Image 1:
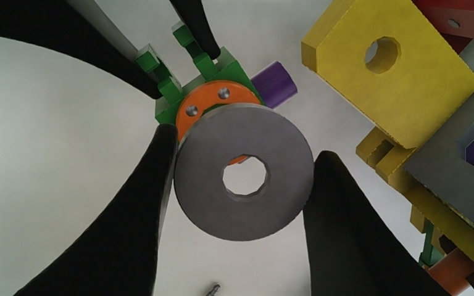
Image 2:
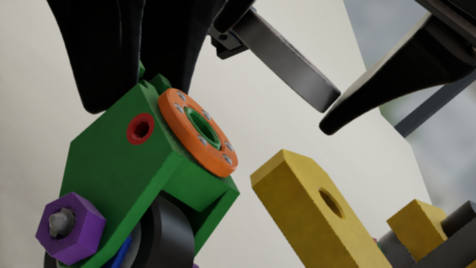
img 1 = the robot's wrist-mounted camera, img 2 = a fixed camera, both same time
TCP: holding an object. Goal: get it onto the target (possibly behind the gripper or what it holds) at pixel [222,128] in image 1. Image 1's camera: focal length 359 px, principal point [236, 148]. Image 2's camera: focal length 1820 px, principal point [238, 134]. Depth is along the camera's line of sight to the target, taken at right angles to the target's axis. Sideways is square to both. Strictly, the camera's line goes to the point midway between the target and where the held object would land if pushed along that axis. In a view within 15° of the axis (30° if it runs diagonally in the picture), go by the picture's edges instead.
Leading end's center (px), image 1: [241, 168]
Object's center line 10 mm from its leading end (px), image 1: [245, 178]
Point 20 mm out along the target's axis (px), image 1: [230, 146]
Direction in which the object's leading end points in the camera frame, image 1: [-0.12, -0.27, 0.96]
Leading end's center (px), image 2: [276, 71]
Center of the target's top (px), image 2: [205, 126]
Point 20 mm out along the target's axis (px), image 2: [245, 92]
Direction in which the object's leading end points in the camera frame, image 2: [-0.68, 0.73, 0.09]
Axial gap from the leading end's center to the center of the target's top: 34.7 mm
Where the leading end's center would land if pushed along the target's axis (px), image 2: [208, 129]
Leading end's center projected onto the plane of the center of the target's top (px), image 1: [225, 131]

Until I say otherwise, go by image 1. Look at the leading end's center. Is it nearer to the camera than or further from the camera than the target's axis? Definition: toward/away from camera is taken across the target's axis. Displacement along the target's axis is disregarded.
Further

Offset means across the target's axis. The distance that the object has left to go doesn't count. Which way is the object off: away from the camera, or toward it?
away

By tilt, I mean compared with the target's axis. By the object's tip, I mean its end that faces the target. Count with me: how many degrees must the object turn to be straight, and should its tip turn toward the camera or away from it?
10 degrees, toward the camera.

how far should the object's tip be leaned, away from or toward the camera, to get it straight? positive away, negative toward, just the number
-10°

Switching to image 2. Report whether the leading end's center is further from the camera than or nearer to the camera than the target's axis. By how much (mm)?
Nearer, 1.4 mm

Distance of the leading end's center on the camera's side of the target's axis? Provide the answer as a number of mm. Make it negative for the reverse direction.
1.4
